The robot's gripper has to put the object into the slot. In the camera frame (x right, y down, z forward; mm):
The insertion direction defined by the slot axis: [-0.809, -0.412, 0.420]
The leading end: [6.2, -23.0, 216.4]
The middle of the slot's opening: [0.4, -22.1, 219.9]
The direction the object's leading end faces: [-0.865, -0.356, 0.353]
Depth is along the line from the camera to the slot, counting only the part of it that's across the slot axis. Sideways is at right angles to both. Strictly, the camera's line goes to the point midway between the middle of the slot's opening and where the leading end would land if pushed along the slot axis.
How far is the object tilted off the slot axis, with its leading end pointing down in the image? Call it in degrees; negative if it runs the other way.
+3.8

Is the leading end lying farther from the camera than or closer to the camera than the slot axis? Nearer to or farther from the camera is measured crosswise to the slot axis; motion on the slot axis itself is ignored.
closer

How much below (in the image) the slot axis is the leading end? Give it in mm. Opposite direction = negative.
-3.6

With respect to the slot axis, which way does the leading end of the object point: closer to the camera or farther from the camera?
closer
